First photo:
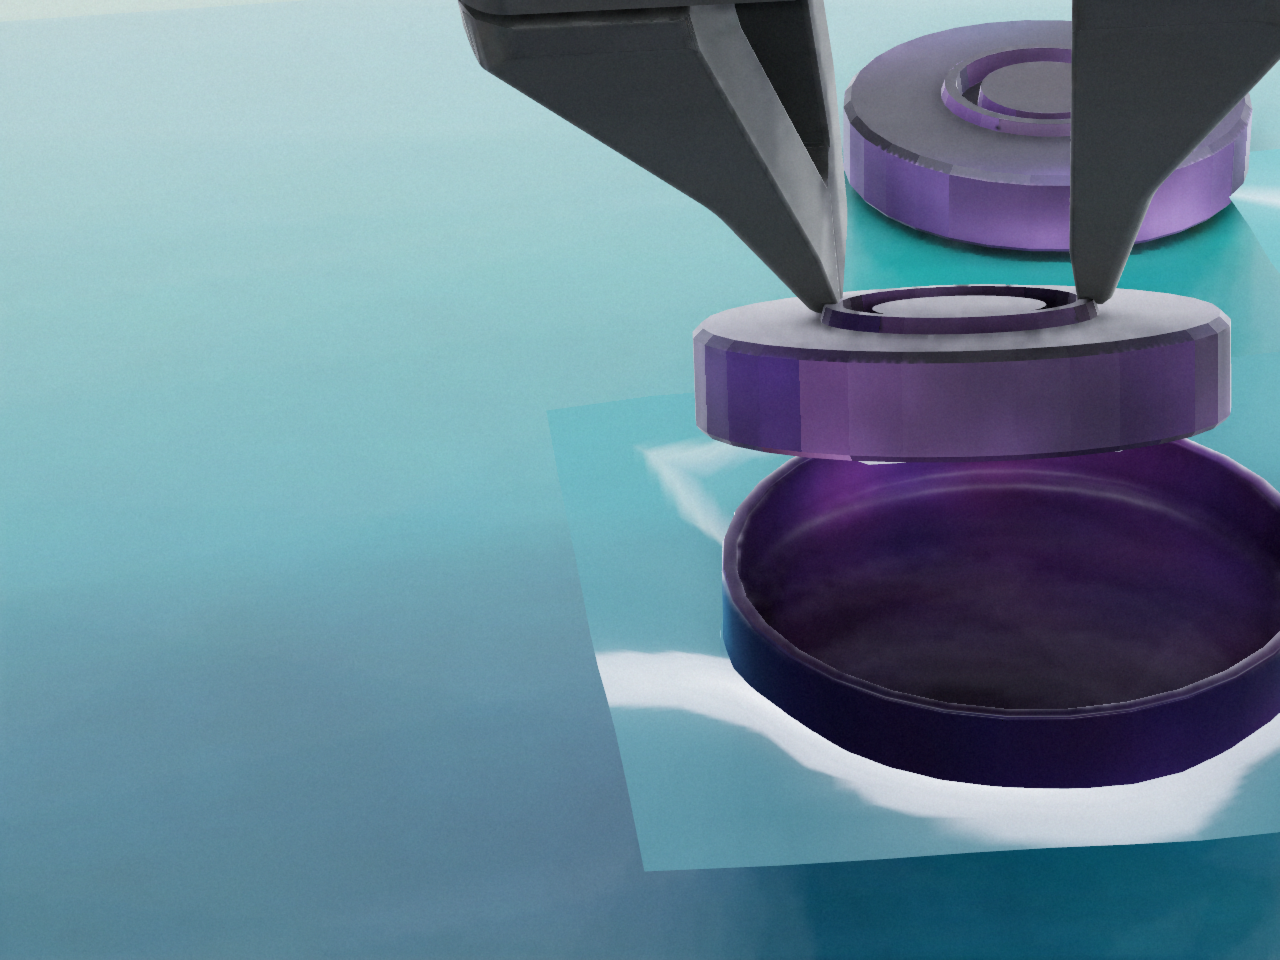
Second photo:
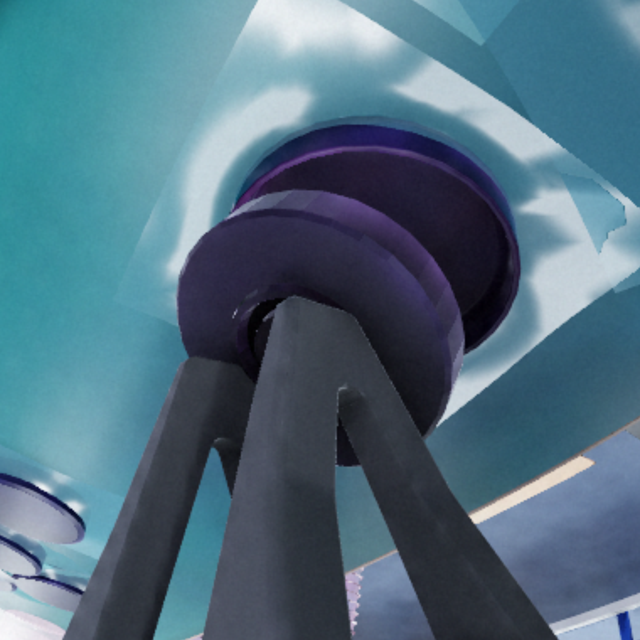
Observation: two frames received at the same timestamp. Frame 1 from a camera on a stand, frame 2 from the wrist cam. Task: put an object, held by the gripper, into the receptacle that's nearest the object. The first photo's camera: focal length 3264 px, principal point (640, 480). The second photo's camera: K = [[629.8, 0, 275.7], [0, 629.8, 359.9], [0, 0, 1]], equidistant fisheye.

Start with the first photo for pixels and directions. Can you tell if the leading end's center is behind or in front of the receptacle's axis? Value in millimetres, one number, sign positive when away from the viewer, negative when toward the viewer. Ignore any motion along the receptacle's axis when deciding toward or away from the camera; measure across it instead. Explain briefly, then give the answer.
The first photo: leading end at (961, 431), receptacle at (1018, 550)
The second photo: leading end at (326, 321), receptacle at (369, 278)
Let g be the gap along the axis, d the offset away from the first photo's camera, and s the offset to the right in the first photo
s ≈ -6.2 mm
In the first photo it looks 12.1 mm out along the axis: 0.86 g + 0.52 d + 0.01 s = 12.1
In the second photo it looks 9.3 mm out along the axis: 0.66 g - 0.49 d - 0.56 s = 9.3
Solving: g = 11.8 mm, d = 3.9 mm
Answer: +3.9
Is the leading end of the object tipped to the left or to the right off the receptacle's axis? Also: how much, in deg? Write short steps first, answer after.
Leading end at (961, 431)
10 mm back along its center line: (959, 335)
If it were straight, that would be at (963, 345)
The difference has a component of 4.3 px to the left
At about 9.81 px/mm, that's 4.3 / 9.81 = 0.4 mm
Its rear end leans asin(0.4 / 10) = 2° that way, so its leading end points to the right
Answer: 2° right
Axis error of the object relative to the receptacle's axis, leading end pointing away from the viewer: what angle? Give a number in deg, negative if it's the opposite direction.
-20
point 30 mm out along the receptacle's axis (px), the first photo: (1026, 291)
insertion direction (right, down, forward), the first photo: [0.03, 0.87, 0.50]
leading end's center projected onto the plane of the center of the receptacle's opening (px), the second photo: (333, 281)
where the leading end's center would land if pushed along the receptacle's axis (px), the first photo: (959, 528)
